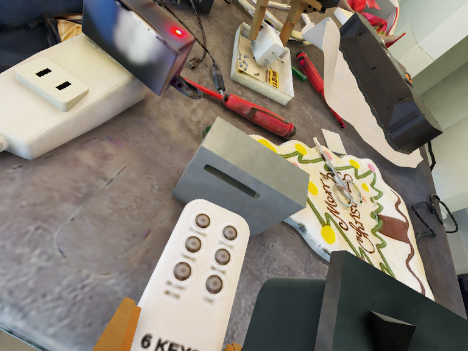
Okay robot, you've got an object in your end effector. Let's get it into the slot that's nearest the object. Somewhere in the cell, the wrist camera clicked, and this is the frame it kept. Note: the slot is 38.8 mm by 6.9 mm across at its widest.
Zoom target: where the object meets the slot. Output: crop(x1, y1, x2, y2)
crop(80, 80, 340, 340)
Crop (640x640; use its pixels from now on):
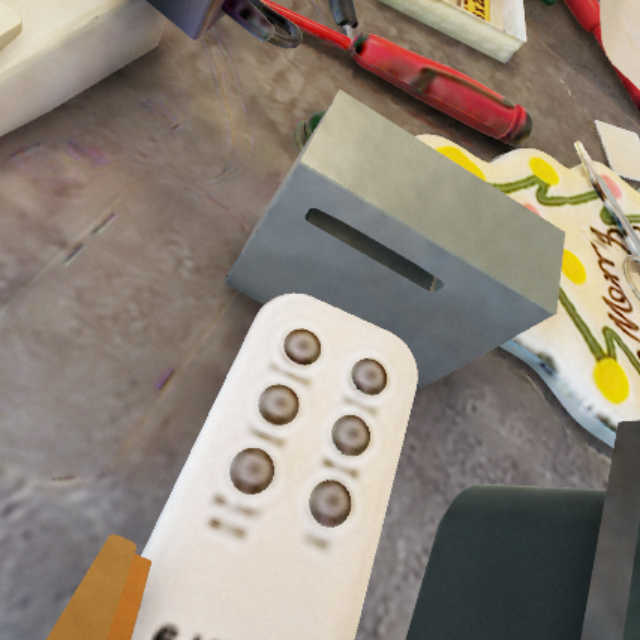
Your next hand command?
Turn the object 7° clockwise, as seen from its back end. Then push it straight in.
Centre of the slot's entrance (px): [376, 251]
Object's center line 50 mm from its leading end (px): [263, 555]
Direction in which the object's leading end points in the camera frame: [0.26, -0.73, 0.63]
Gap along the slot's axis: 20.5 mm
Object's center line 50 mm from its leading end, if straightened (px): [260, 554]
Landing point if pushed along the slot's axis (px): [374, 249]
